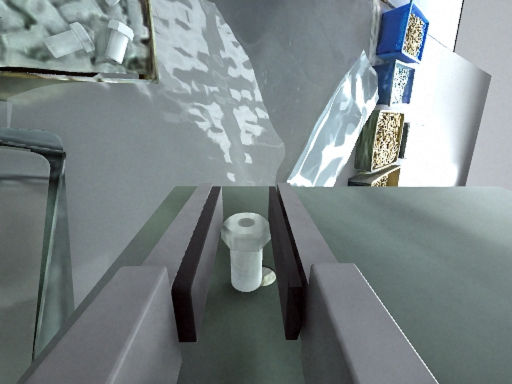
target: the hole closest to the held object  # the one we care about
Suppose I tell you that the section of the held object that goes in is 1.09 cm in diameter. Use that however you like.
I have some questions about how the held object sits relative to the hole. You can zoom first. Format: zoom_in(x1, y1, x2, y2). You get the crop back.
zoom_in(170, 200, 320, 350)
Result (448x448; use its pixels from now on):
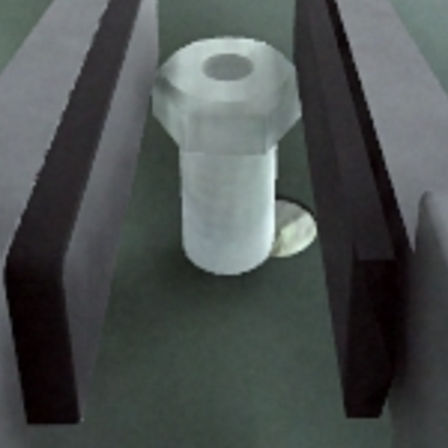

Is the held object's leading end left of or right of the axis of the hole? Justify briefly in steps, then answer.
Leading end at (228, 243), hole at (273, 224)
Gap along the axis ≈ 1.9 mm
Pushed straight in, it lands at (228, 255)
Its miss has a component of 45.2 px left
Scale that way ≈ 7.87 px/mm
Offset = 45.2 / 7.87 = 5.7 mm
So: left

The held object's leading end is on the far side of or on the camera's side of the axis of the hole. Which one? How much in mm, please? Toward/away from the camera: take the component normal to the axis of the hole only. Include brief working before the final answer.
Leading end at (228, 243), hole at (273, 224)
Gap along the axis ≈ 1.9 mm
Pushed straight in, it lands at (228, 255)
Its miss has a component of 30.7 px towards the camera
Scale that way ≈ 5.77 px/mm
Offset = 30.7 / 5.77 = 5.3 mm
So: 5.3 mm to the camera's side

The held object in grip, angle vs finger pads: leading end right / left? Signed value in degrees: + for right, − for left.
0

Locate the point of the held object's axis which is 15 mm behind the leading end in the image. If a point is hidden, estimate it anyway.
(228, 142)

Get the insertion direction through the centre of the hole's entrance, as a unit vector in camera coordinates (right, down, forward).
[0.00, 0.92, 0.40]

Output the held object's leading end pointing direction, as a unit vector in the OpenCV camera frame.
[-0.01, 0.92, 0.40]

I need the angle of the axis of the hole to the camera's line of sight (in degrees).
48

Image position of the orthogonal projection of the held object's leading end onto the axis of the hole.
(274, 213)

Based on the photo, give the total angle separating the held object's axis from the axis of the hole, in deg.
1
